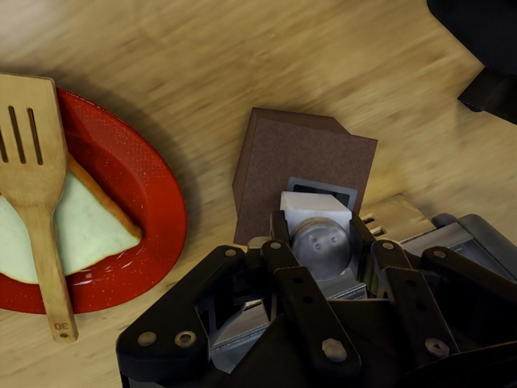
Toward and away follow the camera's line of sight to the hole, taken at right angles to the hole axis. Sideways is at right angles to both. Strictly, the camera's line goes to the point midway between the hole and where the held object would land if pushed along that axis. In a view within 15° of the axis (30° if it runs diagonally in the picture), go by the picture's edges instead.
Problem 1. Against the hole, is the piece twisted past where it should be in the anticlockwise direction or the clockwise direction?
anticlockwise

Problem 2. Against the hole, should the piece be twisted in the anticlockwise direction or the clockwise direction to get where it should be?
clockwise

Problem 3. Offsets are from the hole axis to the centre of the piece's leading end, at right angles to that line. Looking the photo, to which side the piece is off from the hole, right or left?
Left

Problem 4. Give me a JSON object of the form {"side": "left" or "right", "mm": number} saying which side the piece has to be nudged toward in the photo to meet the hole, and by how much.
{"side": "right", "mm": 6.9}

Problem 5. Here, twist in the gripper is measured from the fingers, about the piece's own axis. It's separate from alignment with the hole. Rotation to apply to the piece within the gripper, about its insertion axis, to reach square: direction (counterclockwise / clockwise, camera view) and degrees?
counterclockwise, 2.4°

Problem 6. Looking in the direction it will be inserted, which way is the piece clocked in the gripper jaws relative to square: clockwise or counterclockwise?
Clockwise
